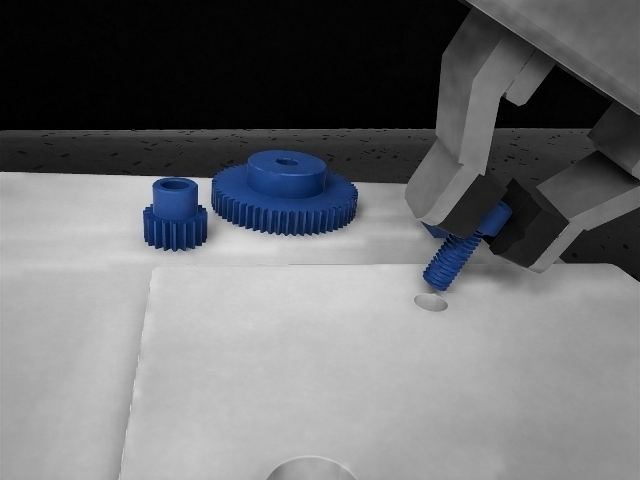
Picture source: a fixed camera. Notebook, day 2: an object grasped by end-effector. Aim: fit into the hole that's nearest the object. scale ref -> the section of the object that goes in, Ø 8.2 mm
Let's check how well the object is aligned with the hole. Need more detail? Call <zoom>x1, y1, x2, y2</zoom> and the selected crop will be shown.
<zoom>380, 230, 500, 350</zoom>
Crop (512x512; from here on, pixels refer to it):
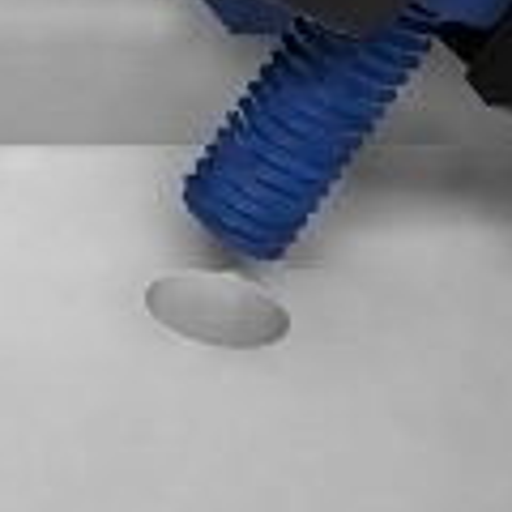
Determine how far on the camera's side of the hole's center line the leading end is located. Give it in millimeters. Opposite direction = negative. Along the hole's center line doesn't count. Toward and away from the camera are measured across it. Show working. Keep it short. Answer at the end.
Leading end at [230, 221], hole at [217, 307]
Gap along the axis ≈ 2.6 mm
Pushed straight in, it lands at [223, 255]
Its miss has a component of 51.4 px away from the camera
Scale that way ≈ 7.38 px/mm
Offset = 51.4 / 7.38 = 7.0 mm
Answer: -7.0
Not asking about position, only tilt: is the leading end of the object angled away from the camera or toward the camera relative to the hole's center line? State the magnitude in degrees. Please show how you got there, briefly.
If it were straight, the object would be seen about 63° from end-on
It's seen about 71° from end-on
Its top leans 71 - 63 = 8° away from the camera, so its leading end points toward the camera
Answer: Toward, 8°
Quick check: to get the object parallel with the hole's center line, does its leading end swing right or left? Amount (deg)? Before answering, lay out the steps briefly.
Leading end at [230, 221]
10 mm back along its center line: [314, 101]
If it were straight, that would be at [259, 87]
The difference has a component of 56.8 px right
At about 15.85 px/mm, that's 56.8 / 15.85 = 3.6 mm
Its top leans asin(3.6 / 10) = 21° that way, so its leading end points left
Answer: Right, 21°
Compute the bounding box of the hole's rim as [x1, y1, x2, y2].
[147, 270, 288, 345]
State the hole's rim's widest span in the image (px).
143 px
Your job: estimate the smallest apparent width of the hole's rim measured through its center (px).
69 px
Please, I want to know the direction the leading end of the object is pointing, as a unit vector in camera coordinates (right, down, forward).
[-0.47, 0.81, 0.37]
